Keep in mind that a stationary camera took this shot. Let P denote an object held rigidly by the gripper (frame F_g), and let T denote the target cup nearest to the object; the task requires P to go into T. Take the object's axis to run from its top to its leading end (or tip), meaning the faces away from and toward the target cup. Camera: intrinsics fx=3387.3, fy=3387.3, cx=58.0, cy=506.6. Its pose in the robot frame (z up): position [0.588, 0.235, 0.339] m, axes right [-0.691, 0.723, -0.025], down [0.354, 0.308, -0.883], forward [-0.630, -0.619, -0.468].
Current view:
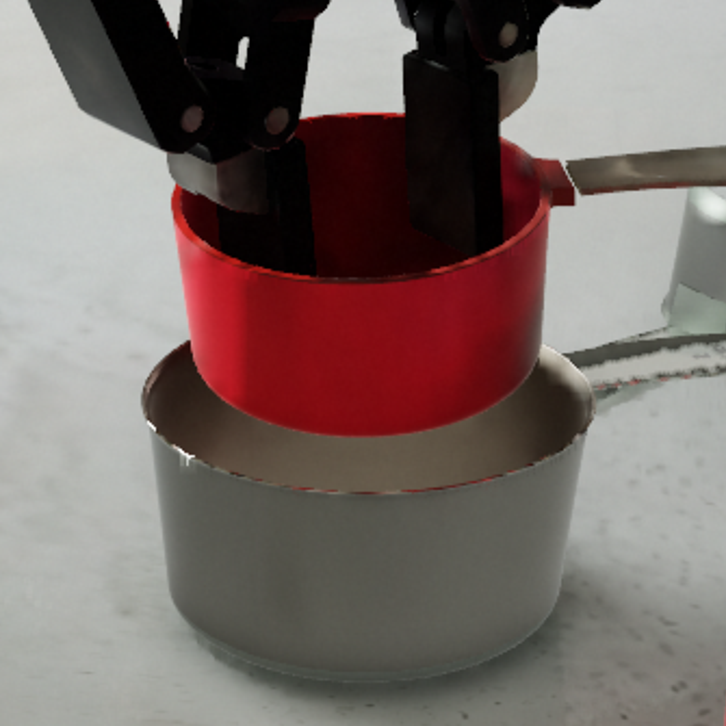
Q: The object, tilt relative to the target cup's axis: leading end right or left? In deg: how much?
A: Right, 2°
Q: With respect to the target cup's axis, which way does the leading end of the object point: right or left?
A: Right
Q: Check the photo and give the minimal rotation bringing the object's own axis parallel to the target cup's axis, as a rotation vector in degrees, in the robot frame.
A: [0, -4, 0]
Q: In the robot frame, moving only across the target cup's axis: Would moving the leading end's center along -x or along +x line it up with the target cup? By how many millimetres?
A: +x, 1 mm
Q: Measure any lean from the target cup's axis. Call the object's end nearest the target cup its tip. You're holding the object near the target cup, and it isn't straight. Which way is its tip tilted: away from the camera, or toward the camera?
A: away
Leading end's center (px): (366, 358)
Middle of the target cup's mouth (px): (367, 395)
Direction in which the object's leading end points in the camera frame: [0.07, 0.85, 0.52]
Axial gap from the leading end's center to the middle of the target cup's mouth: 8 mm
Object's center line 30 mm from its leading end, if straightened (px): (369, 216)
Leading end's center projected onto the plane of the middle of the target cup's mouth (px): (366, 393)
